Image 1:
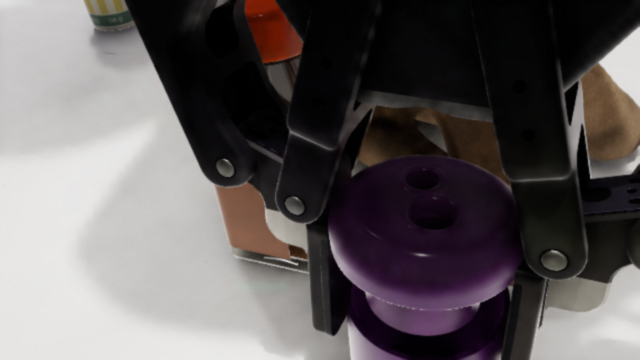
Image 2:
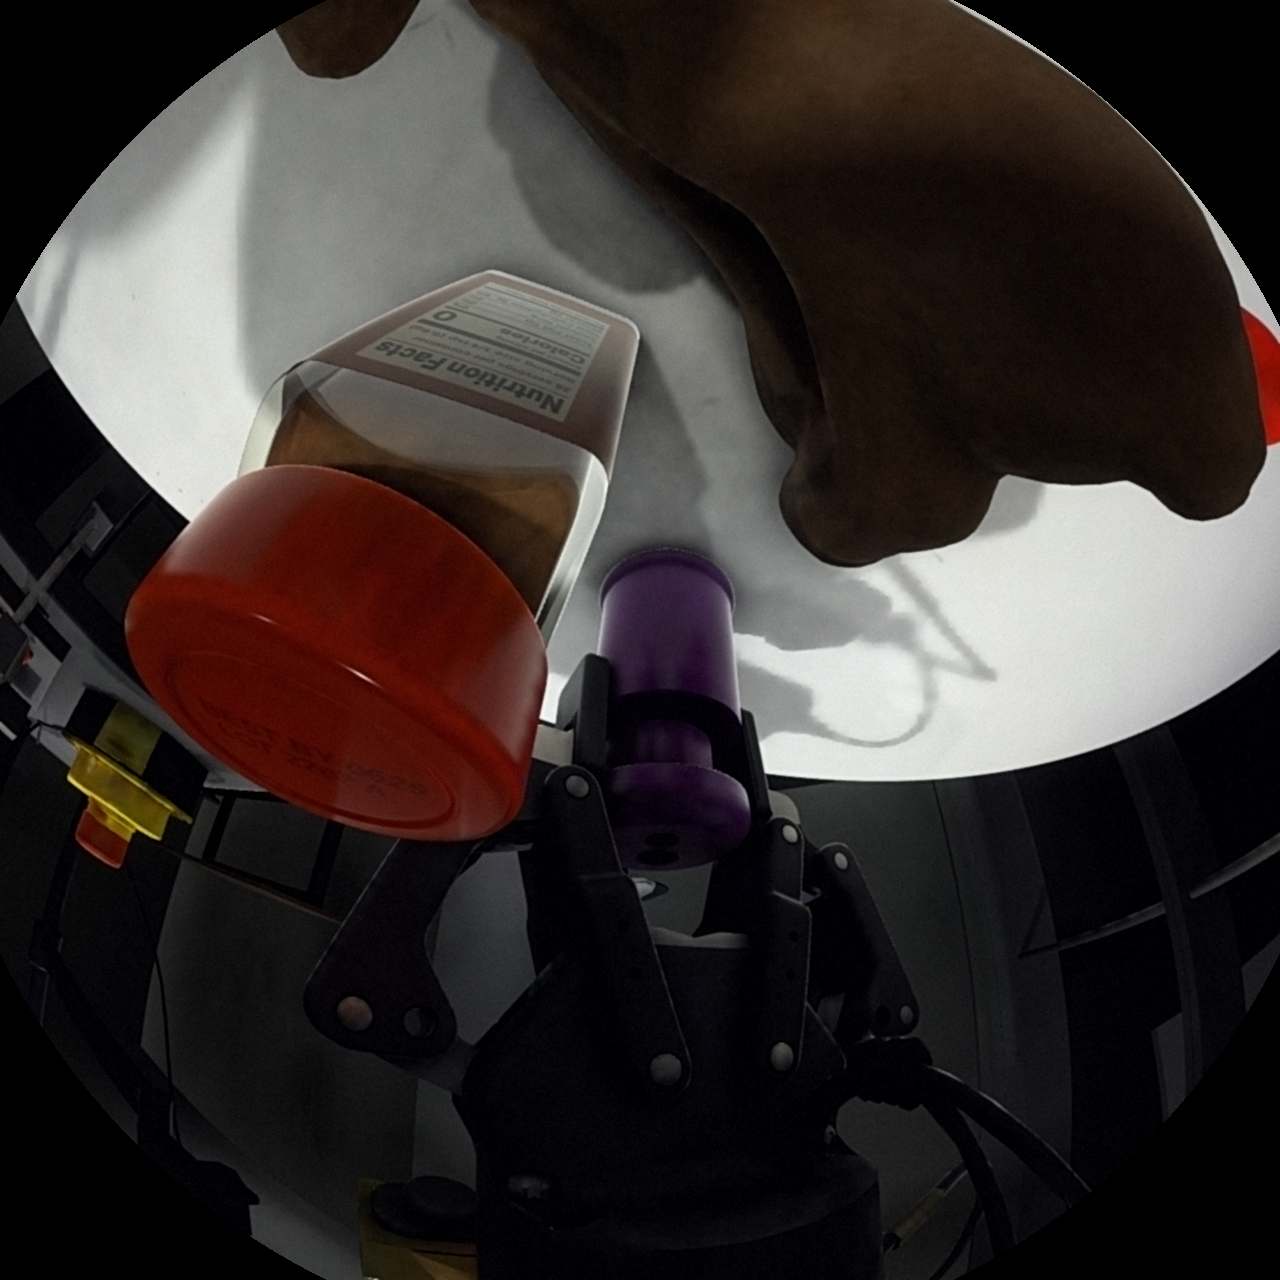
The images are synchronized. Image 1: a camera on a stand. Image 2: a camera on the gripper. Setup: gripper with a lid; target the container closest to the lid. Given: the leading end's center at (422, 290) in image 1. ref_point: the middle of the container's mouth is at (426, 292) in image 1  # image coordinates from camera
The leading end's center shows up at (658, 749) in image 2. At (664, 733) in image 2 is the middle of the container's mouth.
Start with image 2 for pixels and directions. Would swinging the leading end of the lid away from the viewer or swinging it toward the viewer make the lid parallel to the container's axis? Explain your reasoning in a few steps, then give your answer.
Leading end at (658, 749)
30 mm back along its center line: (659, 850)
If it were straight, that would be at (654, 852)
The difference has a component of 2.0 px toward the viewer
At about 1.13 px/mm, that's 2.0 / 1.13 = 1.8 mm
Its rear end leans asin(1.8 / 30) = 3° that way, so its leading end points away from the viewer
So: toward
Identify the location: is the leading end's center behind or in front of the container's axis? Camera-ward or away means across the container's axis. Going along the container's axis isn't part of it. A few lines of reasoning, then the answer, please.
Image 2: leading end at (658, 749), container at (664, 733)
Image 1: leading end at (422, 290), container at (426, 292)
Let g be the gap along the axis, d the offset away from image 2's camera, and s the offset to the right in image 2
s ≈ -1.7 mm
In image 2 it looks 4.3 mm out along the axis: 0.86 g + 0.51 d = 4.3
In image 1 it looks 0.3 mm out along the axis: 0.64 g - 0.74 d + 0.21 s = 0.3
Solving: g = 3.7 mm, d = 2.3 mm
So: behind
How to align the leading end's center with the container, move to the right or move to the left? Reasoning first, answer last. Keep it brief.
Leading end at (658, 749), container at (664, 733)
Gap along the axis ≈ 3.7 mm
Pushed straight in, it lands at (658, 737)
Its miss has a component of 6.0 px to the left
Scale that way ≈ 3.58 px/mm
Offset = 6.0 / 3.58 = 1.7 mm
So: right
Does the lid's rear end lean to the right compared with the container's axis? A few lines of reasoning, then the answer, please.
Leading end at (658, 749)
30 mm back along its center line: (659, 850)
If it were straight, that would be at (654, 852)
The difference has a component of 4.8 px to the right
At about 4.06 px/mm, that's 4.8 / 4.06 = 1.2 mm
Its rear end leans asin(1.2 / 30) = 2° that way, so its leading end points to the left
So: yes
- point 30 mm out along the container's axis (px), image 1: (429, 207)
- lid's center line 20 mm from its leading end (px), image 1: (426, 231)
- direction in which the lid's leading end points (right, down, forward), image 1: [0.05, 0.81, 0.59]
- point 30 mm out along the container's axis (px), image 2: (661, 836)
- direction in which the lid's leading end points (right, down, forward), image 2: [0.01, -0.71, 0.70]
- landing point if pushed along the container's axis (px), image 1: (421, 299)
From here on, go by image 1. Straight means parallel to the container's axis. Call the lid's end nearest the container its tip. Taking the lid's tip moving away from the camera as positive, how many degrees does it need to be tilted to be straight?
4°
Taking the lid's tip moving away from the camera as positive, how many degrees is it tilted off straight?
-4°
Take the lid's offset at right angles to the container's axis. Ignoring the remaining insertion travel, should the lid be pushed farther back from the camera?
Yes.
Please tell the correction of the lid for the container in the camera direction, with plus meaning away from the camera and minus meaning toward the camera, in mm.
+2.6 mm
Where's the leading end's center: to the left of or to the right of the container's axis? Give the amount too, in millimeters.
left, 1.0 mm
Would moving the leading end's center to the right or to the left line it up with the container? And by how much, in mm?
right, 1.0 mm
